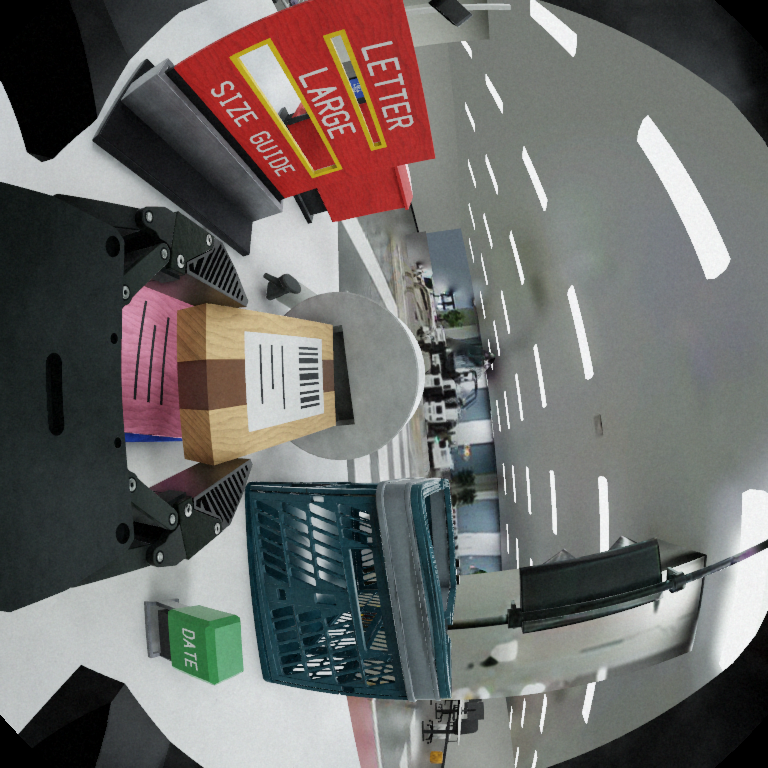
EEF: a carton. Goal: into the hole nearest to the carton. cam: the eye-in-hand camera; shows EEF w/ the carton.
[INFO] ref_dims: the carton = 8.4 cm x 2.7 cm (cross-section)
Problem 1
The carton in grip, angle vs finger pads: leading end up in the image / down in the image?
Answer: up
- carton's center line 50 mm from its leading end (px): (284, 378)
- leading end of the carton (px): (320, 375)
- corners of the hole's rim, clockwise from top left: (312, 330), (342, 324), (354, 424), (324, 427)
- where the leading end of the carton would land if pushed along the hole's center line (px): (322, 375)
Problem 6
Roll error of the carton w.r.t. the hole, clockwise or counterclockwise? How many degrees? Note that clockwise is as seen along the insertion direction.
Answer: clockwise, 6°
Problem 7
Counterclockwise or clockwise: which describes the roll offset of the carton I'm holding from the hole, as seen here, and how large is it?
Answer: Clockwise, 6°.
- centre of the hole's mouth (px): (332, 376)
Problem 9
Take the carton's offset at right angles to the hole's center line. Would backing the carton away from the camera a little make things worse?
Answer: Yes
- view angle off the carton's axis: 31°
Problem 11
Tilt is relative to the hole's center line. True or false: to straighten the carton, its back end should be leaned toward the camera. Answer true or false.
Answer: true
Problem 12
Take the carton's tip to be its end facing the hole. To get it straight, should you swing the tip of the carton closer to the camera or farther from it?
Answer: farther
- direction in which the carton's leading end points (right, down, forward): [0.36, -0.06, 0.93]
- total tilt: 9°
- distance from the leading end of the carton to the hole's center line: 9.8 mm
